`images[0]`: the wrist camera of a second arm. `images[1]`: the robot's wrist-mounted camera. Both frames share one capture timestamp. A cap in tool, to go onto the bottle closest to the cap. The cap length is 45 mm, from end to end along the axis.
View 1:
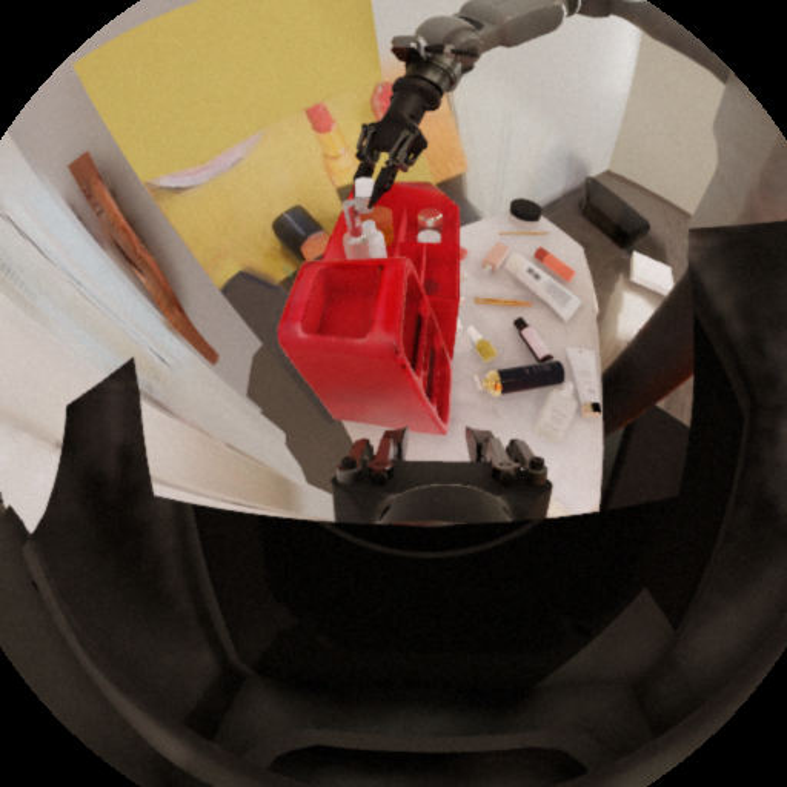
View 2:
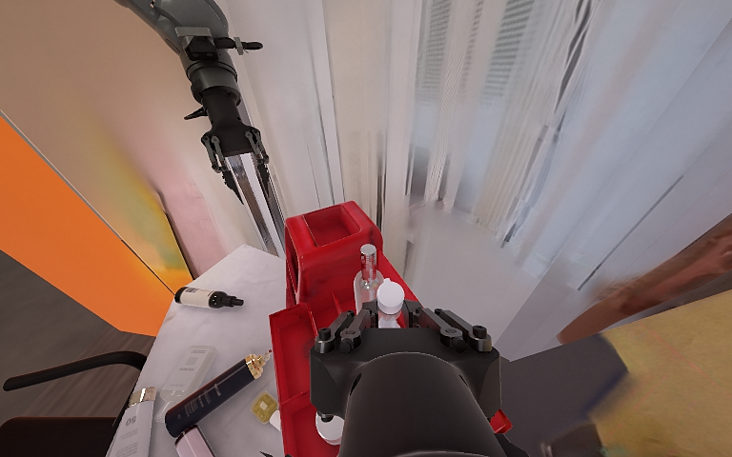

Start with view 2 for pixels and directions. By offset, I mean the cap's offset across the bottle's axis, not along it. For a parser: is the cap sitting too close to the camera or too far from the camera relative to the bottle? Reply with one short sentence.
It is too far from the camera.

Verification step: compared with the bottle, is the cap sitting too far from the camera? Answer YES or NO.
YES

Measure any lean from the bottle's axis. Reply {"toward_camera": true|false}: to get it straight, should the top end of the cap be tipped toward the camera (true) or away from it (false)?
{"toward_camera": false}

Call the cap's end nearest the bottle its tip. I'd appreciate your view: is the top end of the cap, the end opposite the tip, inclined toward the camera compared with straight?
Yes

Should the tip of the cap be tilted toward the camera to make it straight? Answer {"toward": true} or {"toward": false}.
{"toward": true}
